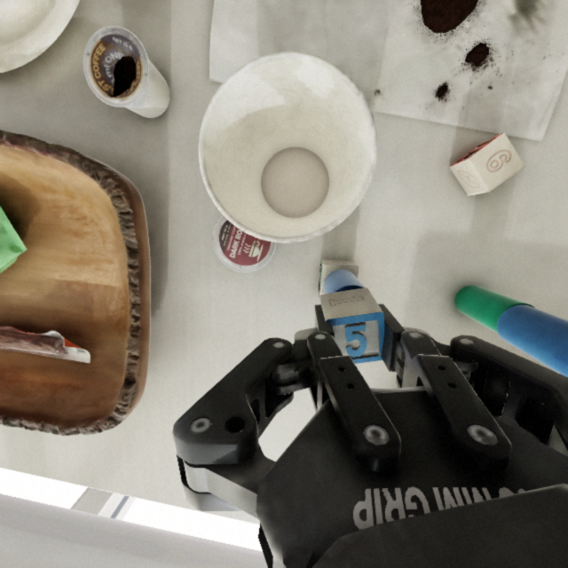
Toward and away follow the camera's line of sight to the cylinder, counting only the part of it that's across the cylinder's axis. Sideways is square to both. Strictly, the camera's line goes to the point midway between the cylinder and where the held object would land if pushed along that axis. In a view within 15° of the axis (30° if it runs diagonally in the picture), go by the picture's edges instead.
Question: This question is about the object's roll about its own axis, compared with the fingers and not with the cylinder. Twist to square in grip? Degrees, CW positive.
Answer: +8°

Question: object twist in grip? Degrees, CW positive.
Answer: -8°

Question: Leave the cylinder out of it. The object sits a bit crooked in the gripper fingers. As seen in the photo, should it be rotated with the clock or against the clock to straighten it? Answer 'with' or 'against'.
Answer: with

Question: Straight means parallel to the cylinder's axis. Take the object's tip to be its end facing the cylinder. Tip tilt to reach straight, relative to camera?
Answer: 11° away from the camera.

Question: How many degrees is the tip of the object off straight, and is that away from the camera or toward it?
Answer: 11°, toward the camera

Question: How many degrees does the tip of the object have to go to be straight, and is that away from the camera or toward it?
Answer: 11°, away from the camera

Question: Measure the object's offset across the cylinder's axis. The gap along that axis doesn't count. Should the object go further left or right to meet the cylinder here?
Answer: right

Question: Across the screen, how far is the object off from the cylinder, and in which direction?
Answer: 5 mm to the left
